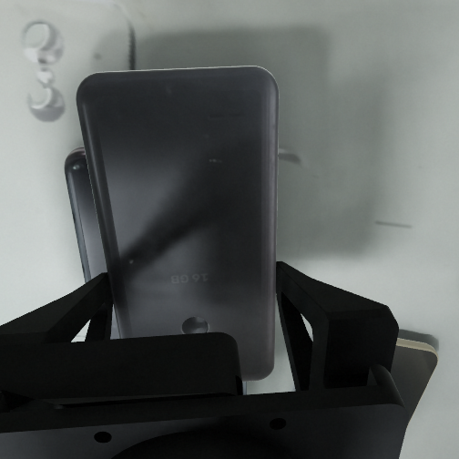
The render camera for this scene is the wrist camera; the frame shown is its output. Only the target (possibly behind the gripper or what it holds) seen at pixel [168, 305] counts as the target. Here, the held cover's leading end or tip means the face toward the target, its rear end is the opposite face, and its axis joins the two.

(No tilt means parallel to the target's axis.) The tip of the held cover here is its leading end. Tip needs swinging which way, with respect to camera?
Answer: Away from the camera.

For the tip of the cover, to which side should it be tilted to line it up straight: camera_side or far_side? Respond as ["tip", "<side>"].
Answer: ["tip", "far_side"]

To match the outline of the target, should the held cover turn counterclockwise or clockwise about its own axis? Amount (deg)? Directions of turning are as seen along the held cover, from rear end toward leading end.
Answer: clockwise, 0.3°

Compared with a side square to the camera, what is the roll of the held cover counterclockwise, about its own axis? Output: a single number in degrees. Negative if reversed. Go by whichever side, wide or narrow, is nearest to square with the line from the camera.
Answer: 3.3

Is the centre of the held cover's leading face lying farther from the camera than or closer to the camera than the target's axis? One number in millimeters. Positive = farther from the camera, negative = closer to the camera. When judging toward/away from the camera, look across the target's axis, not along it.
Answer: -29.9

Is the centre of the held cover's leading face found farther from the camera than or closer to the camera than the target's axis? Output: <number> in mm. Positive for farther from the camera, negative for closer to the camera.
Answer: -29.9

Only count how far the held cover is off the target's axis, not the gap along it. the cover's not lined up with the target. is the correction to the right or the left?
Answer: to the left
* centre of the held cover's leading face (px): (191,251)
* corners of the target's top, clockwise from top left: (60,152), (241,142), (247,418), (112,430)
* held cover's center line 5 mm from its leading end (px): (191,257)
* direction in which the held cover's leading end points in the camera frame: [-0.07, -0.50, 0.86]
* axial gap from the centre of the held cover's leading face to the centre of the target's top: 6.4 mm
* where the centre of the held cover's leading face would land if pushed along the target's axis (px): (190,245)
